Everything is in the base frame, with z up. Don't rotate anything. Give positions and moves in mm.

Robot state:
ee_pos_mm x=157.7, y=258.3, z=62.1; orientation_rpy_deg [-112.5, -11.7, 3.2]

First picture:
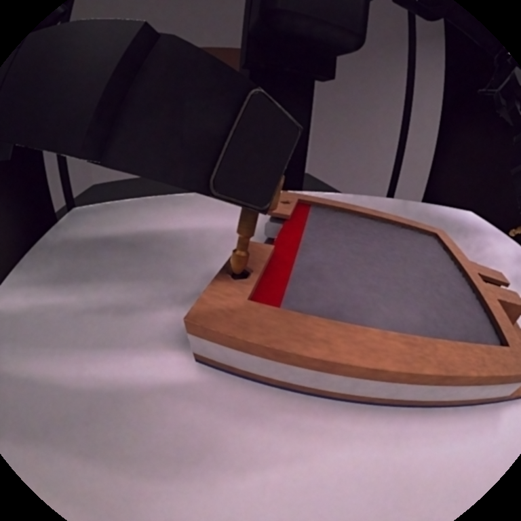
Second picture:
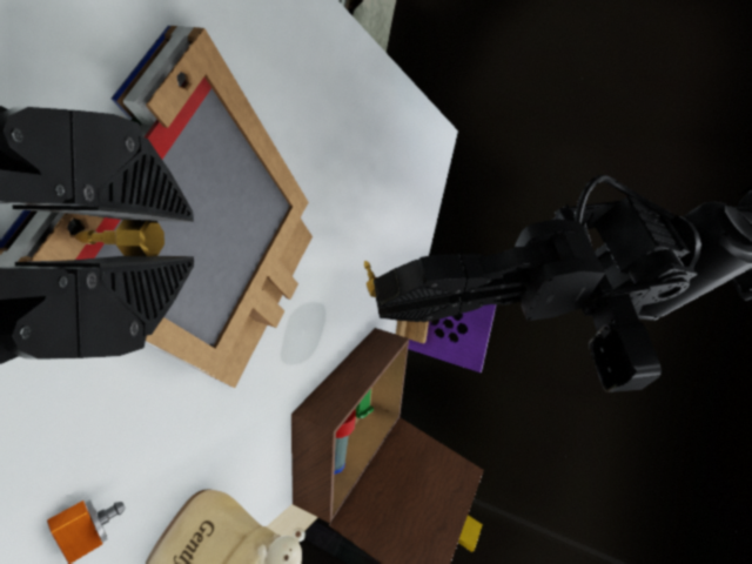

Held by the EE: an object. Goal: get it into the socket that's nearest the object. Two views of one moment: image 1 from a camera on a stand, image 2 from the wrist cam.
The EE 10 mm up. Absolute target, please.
x=157.7, y=258.3, z=72.1
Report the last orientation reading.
[-112.5, -11.7, 3.2]
